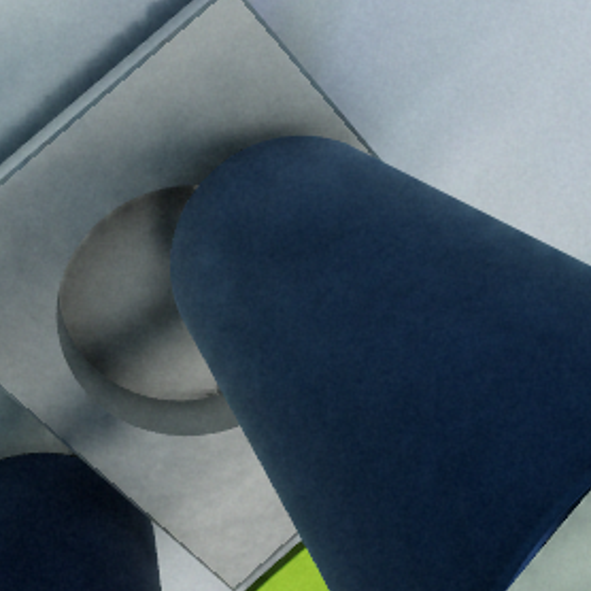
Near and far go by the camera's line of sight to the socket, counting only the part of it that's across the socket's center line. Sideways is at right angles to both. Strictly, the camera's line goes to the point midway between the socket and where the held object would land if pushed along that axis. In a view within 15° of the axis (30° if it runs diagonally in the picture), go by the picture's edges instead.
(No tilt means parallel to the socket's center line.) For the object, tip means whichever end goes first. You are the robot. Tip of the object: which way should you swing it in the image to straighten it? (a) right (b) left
a
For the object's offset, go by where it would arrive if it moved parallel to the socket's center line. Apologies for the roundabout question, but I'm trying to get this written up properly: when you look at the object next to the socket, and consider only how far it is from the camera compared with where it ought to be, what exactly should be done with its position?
Move it farther from the camera
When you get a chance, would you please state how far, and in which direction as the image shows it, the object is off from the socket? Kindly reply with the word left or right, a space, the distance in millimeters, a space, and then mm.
right 28.7 mm
